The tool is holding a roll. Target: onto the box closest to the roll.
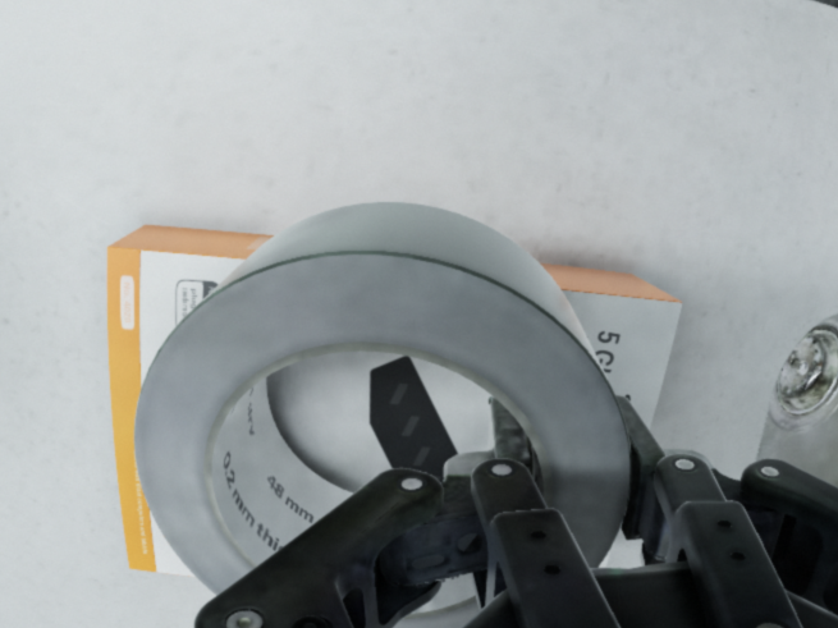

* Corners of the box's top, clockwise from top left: [105, 245], [684, 301], [600, 583], [128, 569]
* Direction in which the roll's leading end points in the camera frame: [0.03, -0.34, 0.94]
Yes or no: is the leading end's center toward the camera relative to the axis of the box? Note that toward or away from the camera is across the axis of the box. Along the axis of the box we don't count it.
Yes
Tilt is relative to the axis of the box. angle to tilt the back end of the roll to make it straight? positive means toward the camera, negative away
+2°
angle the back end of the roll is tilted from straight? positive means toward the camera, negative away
-2°
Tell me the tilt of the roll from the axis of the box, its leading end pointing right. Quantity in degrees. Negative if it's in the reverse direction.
11
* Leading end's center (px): [392, 398]
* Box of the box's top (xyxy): [105, 245, 684, 583]
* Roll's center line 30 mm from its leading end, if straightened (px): [403, 449]
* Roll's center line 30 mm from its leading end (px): [382, 455]
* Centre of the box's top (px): [390, 453]
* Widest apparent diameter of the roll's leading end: 388 px
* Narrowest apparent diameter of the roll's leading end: 342 px
